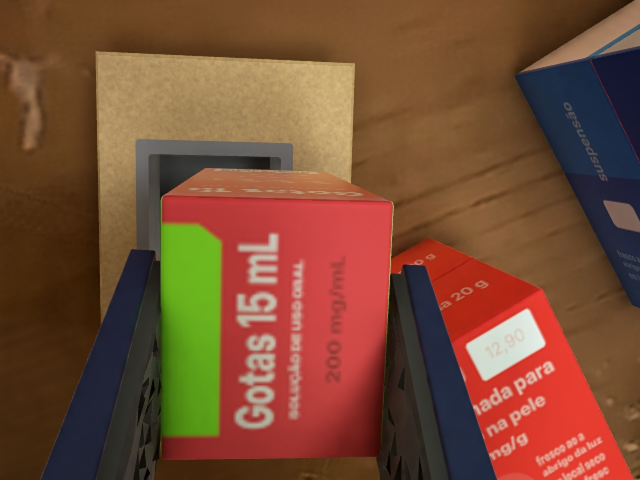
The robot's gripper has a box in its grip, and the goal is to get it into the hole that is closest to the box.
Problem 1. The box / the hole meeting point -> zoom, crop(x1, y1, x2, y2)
crop(60, 0, 400, 340)
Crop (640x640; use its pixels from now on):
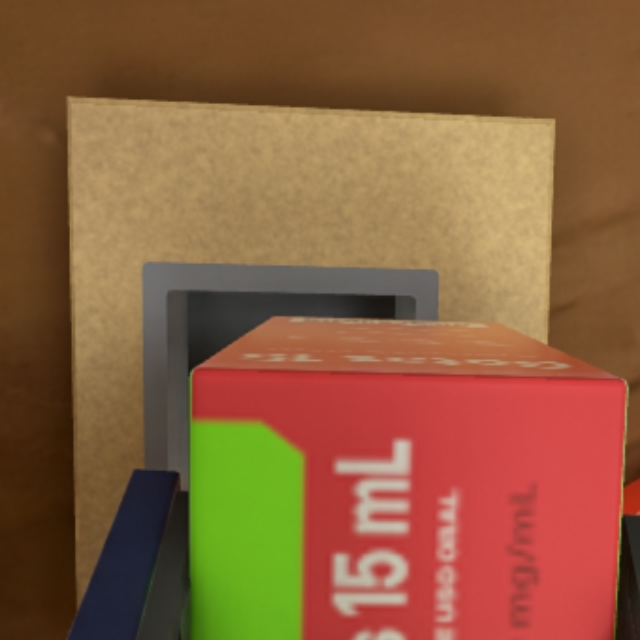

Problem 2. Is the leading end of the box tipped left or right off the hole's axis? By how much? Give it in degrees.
right, 3°

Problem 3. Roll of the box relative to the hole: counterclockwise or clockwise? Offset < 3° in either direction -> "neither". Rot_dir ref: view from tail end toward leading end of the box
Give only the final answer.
neither

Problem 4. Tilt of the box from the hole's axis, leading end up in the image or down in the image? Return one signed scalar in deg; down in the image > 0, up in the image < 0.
0

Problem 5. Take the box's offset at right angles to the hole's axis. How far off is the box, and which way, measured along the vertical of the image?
1 mm toward the bottom

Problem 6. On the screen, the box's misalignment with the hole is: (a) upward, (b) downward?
(b) downward
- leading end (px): (384, 455)
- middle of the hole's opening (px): (292, 435)
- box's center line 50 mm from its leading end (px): (393, 526)
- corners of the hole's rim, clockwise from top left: (166, 289), (416, 295), (410, 572), (168, 574)
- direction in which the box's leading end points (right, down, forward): [-0.10, -0.15, 0.98]
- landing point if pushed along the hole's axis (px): (378, 441)
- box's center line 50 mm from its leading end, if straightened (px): (419, 524)
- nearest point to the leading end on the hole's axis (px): (292, 448)
